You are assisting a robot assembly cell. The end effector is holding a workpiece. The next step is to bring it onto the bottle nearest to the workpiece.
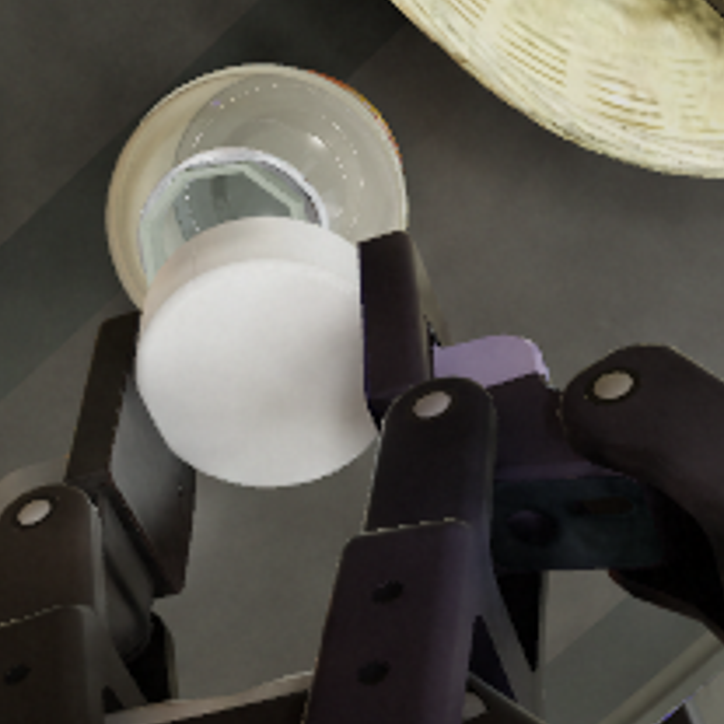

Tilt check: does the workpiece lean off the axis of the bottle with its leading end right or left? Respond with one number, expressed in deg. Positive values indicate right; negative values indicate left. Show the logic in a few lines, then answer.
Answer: Leading end at [267, 330]
10 mm back along its center line: [267, 366]
If it were straight, that would be at [259, 344]
The difference has a component of 7.7 px right
At about 7.77 px/mm, that's 7.7 / 7.77 = 1.0 mm
Its tail end leans asin(1.0 / 10) = 6° that way, so its leading end points left
Answer: -6

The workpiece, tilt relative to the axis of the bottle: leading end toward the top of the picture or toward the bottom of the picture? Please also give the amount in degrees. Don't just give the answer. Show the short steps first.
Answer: Leading end at [267, 330]
10 mm back along its center line: [267, 366]
If it were straight, that would be at [259, 344]
The difference has a component of 22.8 px toward the bottom of the picture
At about 7.57 px/mm, that's 22.8 / 7.57 = 3.0 mm
Its tail end leans asin(3.0 / 10) = 17° that way, so its leading end points toward the top of the picture
Answer: 17° up

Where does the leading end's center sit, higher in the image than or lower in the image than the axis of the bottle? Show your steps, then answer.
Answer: Leading end at [267, 330], bottle at [222, 247]
Gap along the axis ≈ 40.4 mm
Pushed straight on, it lands at [292, 285]
Its miss has a component of 36.5 px toward the bottom of the picture
Scale that way ≈ 6.0 px/mm
Offset = 36.5 / 6.0 = 6.1 mm
Answer: Lower

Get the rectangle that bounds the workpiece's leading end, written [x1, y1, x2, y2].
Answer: [141, 215, 393, 435]

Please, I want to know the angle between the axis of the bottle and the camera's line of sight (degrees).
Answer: 11

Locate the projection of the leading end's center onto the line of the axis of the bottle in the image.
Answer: [182, 284]
